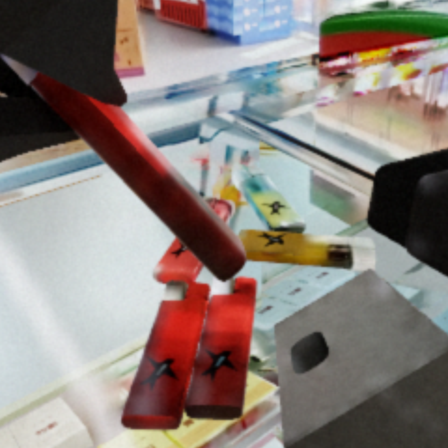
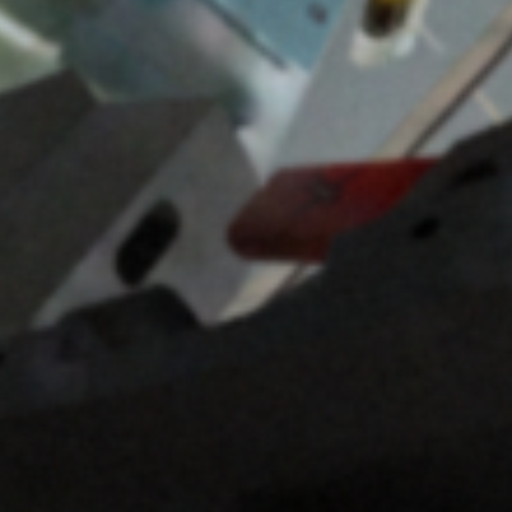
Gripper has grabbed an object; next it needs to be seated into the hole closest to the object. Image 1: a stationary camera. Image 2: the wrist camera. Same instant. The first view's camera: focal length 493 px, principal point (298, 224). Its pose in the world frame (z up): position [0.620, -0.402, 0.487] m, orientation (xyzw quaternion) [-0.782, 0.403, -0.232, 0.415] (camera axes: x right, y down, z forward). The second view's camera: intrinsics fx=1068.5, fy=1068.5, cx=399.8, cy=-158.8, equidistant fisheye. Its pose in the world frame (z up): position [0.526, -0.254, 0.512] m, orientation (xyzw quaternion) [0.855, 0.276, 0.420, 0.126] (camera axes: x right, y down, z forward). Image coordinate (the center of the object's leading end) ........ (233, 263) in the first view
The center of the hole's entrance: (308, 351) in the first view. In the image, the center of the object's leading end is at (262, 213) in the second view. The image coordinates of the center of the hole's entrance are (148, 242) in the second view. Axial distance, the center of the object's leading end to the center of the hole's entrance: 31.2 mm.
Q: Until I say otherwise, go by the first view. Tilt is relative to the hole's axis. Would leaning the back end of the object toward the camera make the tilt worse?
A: Yes
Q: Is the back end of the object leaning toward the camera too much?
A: Yes
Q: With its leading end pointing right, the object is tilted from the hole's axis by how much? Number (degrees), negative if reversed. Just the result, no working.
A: 11
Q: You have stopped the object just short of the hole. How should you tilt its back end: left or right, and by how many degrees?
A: Right, 11°
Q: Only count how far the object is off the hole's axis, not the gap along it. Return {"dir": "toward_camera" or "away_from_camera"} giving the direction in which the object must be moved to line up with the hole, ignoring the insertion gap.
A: {"dir": "toward_camera"}
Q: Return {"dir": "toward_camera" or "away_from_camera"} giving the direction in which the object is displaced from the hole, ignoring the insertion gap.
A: {"dir": "away_from_camera"}
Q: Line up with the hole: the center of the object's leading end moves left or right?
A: right
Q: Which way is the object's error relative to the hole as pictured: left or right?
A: Left
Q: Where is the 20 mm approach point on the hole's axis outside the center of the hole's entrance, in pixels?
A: (271, 290)
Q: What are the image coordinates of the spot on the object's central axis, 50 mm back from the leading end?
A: (102, 121)
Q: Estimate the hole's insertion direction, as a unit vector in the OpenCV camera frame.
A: [0.50, 0.85, 0.12]
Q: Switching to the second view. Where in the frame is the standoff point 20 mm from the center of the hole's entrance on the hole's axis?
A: (219, 246)
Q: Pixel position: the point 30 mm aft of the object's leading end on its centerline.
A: (367, 211)
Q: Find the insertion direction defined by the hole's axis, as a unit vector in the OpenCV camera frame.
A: [-0.87, 0.18, 0.46]
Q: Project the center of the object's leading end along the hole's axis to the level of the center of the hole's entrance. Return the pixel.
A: (148, 209)
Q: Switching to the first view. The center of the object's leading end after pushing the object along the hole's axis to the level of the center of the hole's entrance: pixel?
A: (290, 355)
